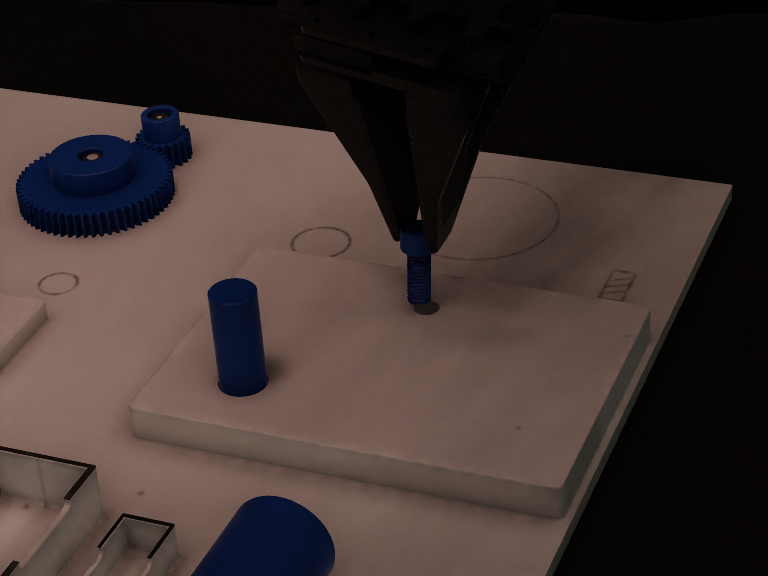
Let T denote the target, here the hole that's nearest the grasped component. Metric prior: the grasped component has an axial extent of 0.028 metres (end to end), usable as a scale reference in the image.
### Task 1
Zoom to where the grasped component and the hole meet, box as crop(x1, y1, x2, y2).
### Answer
crop(330, 220, 470, 360)
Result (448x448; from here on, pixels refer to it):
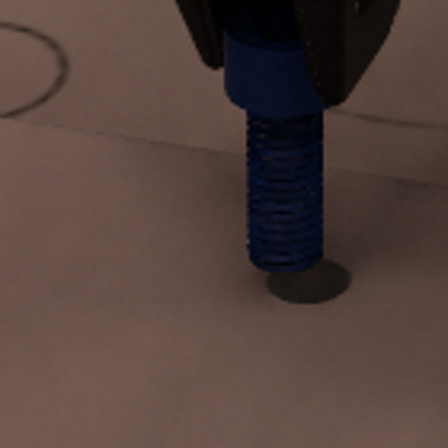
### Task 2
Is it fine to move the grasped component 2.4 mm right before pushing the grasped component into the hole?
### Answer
Not yet. Swing the grasped component's tail end 3° left and 4° towards the camera, pivoting on its leading end. Then make that move, and push it straight in.
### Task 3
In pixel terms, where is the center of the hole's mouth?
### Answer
(308, 280)
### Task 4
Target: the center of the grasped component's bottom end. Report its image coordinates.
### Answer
(285, 255)
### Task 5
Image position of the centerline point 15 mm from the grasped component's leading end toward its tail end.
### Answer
(284, 133)
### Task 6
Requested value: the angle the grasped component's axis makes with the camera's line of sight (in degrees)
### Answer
61
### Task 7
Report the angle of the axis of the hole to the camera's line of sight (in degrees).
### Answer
57
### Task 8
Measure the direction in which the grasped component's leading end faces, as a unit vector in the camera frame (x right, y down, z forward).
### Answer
[0.01, 0.88, 0.48]
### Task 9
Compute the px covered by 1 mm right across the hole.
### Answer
9.2
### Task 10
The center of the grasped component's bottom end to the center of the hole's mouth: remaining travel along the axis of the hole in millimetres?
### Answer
3.6 mm
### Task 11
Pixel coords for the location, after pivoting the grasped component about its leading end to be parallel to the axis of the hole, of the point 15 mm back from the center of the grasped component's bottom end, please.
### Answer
(277, 138)
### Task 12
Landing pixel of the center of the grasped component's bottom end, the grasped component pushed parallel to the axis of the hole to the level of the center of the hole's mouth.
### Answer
(286, 282)
